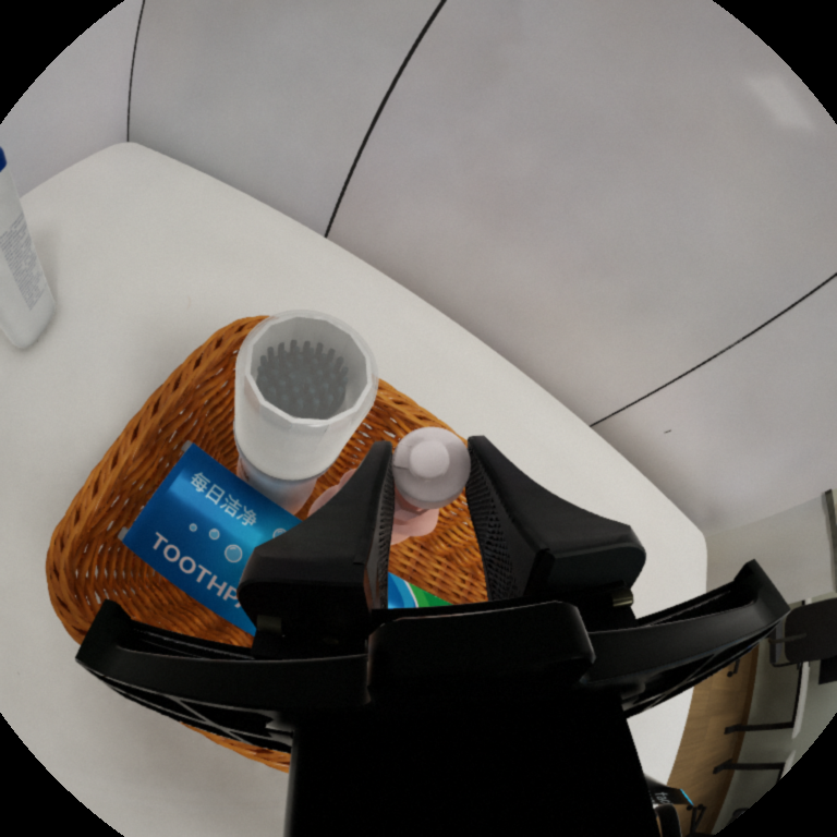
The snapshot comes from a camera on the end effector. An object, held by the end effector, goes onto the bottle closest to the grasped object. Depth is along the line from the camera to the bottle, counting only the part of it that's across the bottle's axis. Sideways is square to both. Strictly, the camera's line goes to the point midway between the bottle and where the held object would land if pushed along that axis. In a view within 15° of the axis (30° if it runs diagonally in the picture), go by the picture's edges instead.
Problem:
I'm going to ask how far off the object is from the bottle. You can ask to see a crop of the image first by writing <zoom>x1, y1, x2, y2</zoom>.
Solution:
<zoom>360, 400, 500, 540</zoom>
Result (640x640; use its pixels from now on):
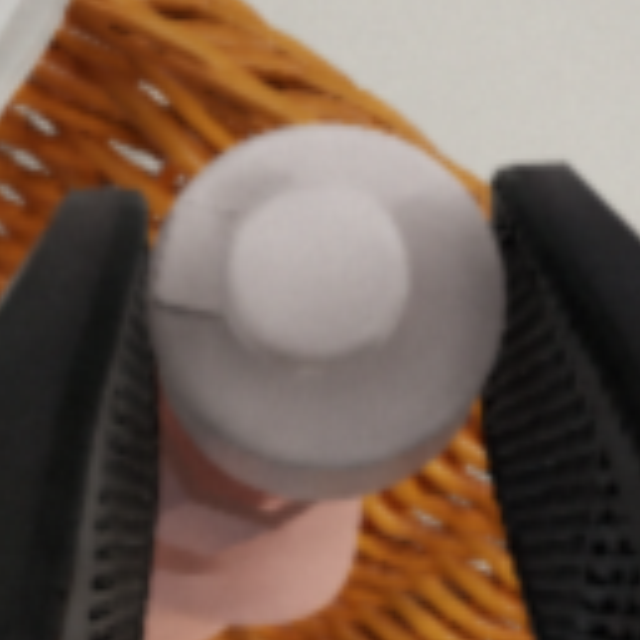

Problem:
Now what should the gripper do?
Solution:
Tilt the object's tail end 13° toward the bottom of the picture and 24° to the far side, pivoting on its leading end. Move the object 2.0 mm toward the bottom of the picture and 1.6 mm to the near side. Then slide it straight on.

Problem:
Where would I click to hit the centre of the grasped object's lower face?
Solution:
(321, 343)

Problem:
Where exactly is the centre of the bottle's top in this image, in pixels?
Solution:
(256, 410)

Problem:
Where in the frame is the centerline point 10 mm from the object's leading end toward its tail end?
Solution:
(324, 305)

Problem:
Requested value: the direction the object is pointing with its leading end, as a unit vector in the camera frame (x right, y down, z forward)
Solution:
[0.01, 0.42, 0.91]

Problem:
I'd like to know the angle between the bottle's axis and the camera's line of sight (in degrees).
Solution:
29

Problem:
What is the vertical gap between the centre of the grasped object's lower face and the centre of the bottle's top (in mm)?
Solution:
11.4

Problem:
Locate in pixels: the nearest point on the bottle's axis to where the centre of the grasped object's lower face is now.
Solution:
(319, 375)
